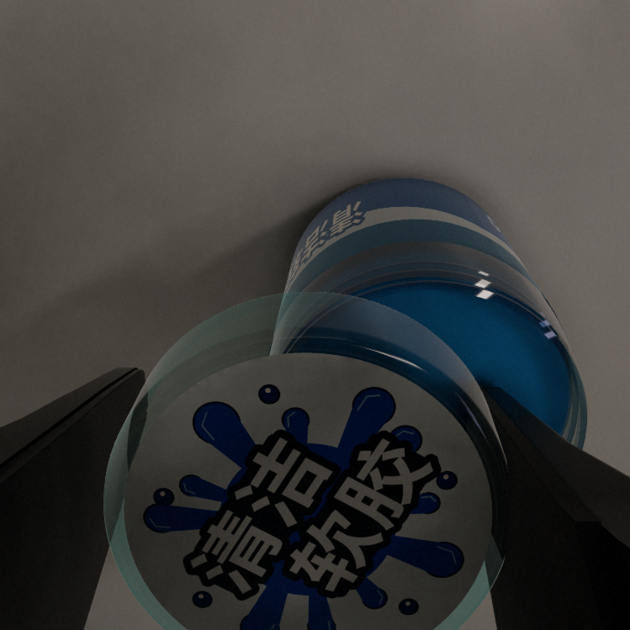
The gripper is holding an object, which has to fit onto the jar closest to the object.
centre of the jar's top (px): [425, 431]
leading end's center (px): [312, 463]
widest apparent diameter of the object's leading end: 368 px
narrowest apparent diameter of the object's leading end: 323 px
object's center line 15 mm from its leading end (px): [308, 518]
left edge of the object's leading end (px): [129, 471]
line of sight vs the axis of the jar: 35°
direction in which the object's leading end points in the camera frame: [0.01, -0.26, 0.97]
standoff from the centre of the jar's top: 13 mm
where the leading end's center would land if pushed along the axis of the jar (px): [315, 423]
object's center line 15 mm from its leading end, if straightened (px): [307, 523]

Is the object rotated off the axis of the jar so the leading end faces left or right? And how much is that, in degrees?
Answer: left, 1°

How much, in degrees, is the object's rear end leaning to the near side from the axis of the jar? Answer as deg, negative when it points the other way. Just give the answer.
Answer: 3

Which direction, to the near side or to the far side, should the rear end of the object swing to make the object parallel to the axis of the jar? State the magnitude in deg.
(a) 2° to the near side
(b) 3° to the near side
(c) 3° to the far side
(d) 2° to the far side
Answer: c

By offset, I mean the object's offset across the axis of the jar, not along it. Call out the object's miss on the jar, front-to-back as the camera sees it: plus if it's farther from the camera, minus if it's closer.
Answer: -3 mm

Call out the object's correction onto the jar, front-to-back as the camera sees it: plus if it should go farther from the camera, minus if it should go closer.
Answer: +3 mm
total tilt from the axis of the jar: 3°
